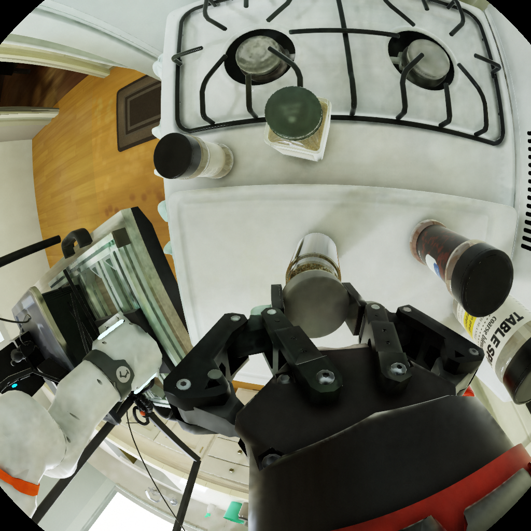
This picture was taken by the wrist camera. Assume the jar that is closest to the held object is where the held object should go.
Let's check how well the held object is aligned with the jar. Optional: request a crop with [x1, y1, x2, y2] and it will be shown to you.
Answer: [230, 230, 360, 360]
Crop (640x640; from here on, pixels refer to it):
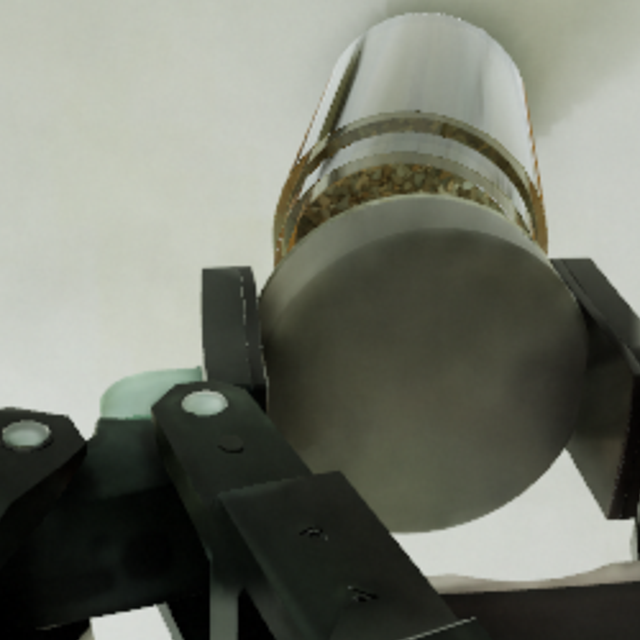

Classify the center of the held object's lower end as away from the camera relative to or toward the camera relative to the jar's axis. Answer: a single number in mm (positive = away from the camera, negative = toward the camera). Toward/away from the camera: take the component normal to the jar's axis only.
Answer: 4.1

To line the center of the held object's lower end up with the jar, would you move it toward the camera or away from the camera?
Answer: Toward

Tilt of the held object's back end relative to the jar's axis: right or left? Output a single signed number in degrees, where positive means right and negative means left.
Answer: 13.7

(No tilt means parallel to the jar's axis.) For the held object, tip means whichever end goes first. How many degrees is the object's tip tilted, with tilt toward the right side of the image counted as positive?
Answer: -13.7°

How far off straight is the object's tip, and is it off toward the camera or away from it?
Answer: 3.1°, away from the camera

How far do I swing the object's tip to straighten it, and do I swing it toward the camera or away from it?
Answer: 3.1°, toward the camera
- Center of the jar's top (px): [405, 279]
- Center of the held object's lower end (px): [408, 347]
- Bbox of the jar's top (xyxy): [274, 153, 537, 394]
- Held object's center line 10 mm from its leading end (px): [422, 381]
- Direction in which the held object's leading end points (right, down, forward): [0.00, -0.31, 0.95]
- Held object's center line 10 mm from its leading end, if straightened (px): [404, 384]
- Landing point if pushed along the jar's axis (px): [413, 306]
